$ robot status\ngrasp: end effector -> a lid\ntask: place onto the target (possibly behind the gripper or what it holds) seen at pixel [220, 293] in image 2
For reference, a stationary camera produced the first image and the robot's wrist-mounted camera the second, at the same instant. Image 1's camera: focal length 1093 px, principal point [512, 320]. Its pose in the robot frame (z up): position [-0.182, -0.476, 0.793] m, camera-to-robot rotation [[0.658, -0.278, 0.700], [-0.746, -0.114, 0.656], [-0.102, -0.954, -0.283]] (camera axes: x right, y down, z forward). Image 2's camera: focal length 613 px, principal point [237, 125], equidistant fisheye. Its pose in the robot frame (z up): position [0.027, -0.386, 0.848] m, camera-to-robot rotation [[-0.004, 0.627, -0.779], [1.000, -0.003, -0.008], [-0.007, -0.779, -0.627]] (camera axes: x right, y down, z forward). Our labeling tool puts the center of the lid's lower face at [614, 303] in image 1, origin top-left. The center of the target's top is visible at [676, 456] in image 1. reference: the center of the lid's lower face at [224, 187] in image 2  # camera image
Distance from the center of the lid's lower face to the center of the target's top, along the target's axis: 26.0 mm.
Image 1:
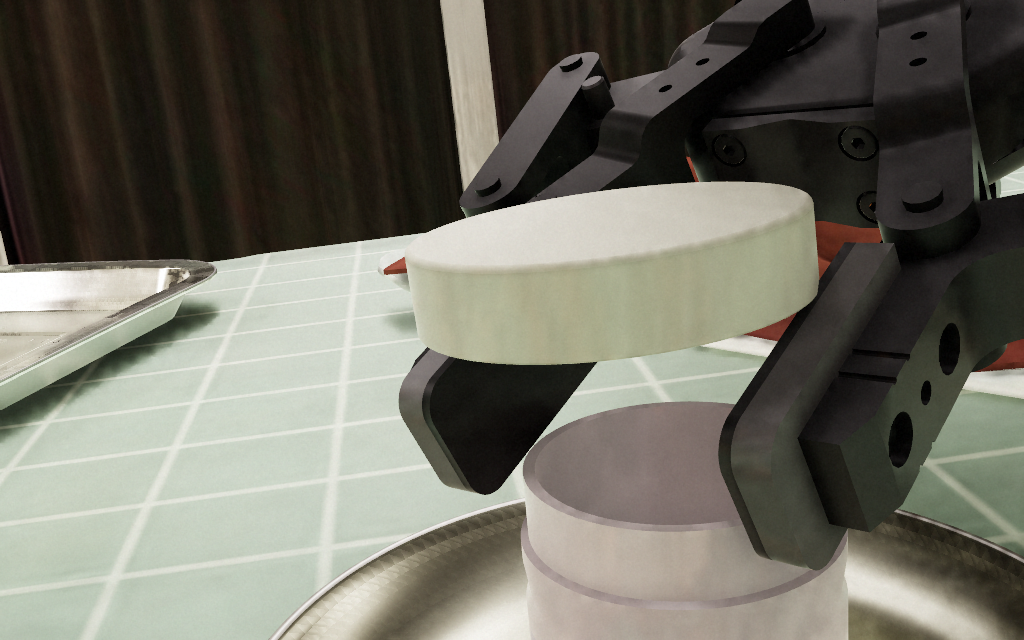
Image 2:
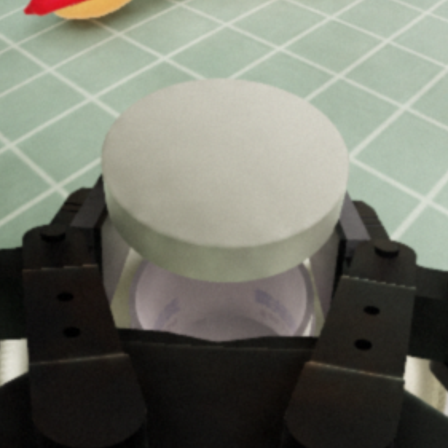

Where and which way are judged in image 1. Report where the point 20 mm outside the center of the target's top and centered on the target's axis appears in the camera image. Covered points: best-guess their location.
[668, 325]
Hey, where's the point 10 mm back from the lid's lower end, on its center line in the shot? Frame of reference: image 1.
[605, 229]
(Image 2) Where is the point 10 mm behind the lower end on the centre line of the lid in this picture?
[225, 153]
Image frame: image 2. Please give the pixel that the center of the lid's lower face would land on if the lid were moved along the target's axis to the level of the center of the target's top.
[226, 260]
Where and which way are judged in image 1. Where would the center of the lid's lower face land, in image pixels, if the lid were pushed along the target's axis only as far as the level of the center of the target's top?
[628, 481]
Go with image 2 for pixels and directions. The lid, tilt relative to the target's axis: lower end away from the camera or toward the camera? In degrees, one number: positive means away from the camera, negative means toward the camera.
0.5
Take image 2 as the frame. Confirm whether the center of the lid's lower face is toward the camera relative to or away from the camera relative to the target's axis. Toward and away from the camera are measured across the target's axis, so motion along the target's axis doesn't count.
away
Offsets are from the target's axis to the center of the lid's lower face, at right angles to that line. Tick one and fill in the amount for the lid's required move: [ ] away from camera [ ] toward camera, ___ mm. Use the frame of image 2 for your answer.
Toward camera, 10.3 mm
